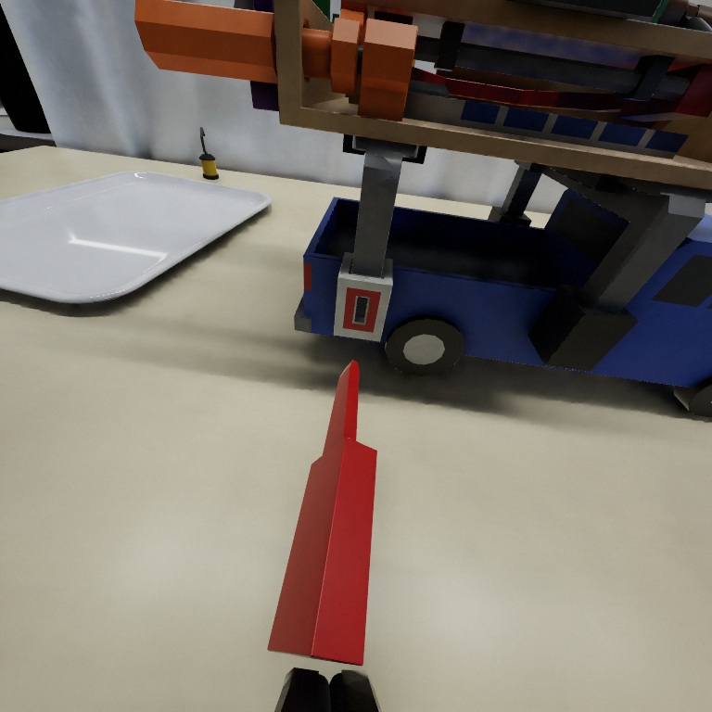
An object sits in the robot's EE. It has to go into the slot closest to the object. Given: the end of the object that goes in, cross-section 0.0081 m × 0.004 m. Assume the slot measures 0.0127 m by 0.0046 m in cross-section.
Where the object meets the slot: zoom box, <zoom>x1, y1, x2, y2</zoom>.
<zoom>260, 260, 450, 450</zoom>
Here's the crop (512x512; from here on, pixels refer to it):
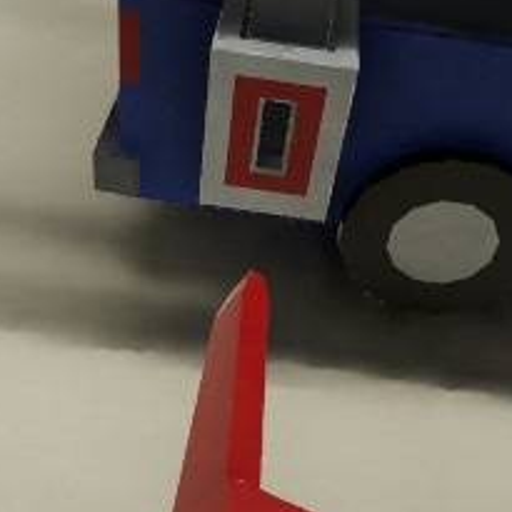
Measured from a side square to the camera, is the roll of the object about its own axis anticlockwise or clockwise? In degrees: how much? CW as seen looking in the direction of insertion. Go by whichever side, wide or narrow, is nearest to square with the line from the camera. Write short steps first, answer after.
Across its leading end, its midline runs from (238, 280) to (254, 289)
Square to the camera, that would run from (237, 283) to (255, 286)
So it's rolled about 24° clockwise
Answer: 24° clockwise
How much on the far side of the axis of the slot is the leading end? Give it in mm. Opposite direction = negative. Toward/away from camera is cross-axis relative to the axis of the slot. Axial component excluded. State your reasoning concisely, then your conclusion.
Leading end at (246, 284), slot at (273, 139)
Gap along the axis ≈ 31.5 mm
Pushed straight in, it lands at (269, 148)
Its miss has a component of 9.9 px further from the camera
Scale that way ≈ 5.19 px/mm
Offset = 9.9 / 5.19 = 1.9 mm
Answer: +1.9
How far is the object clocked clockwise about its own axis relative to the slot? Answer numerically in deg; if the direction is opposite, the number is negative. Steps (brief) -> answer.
Across its leading end, its midline runs from (238, 280) to (254, 289)
Matched to the slot, that would run from (237, 283) to (255, 286)
So it's rolled about 26° clockwise
Answer: +26
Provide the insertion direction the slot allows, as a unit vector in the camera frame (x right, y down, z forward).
[0.10, -0.67, 0.73]
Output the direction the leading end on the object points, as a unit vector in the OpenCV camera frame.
[0.11, -0.67, 0.73]
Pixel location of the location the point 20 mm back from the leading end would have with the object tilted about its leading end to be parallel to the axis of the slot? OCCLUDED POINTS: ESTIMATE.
(225, 408)
